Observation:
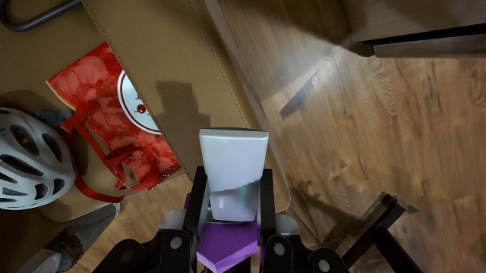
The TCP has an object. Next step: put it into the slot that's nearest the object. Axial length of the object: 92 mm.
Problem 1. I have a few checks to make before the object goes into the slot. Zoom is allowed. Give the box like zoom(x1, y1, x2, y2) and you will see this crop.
zoom(140, 103, 310, 273)
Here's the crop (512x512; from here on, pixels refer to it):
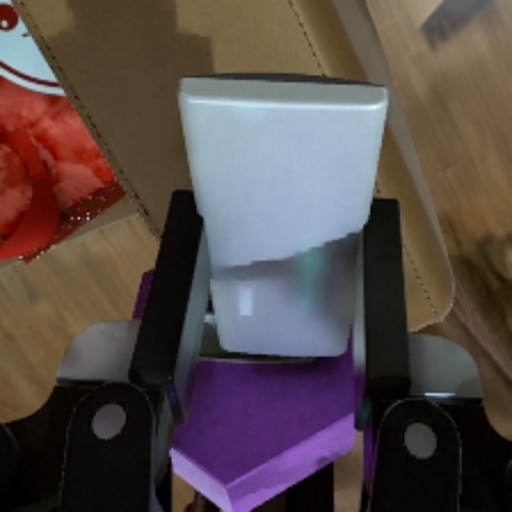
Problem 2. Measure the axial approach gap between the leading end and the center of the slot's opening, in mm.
5 mm
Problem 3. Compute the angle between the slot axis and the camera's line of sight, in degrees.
25 degrees
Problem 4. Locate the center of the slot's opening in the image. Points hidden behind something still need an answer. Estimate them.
(243, 336)
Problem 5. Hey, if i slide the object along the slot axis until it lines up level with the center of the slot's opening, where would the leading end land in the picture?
(283, 351)
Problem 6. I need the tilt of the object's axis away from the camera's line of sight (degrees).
24 degrees
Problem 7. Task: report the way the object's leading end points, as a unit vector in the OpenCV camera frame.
[-0.03, 0.70, 0.71]
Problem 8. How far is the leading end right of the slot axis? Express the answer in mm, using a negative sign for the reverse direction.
10
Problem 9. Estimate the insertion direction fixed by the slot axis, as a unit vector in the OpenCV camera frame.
[-0.02, 0.70, 0.71]
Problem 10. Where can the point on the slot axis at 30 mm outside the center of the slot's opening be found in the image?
(235, 280)
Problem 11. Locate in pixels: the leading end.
(283, 342)
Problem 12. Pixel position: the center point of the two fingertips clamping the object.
(284, 220)
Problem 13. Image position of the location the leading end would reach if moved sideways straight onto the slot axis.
(241, 327)
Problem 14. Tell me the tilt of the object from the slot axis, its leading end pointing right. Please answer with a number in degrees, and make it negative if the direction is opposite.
-1
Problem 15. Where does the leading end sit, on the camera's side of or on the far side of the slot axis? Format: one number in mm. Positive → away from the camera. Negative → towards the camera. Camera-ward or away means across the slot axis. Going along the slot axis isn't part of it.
-5
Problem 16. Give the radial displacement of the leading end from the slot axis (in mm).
12 mm
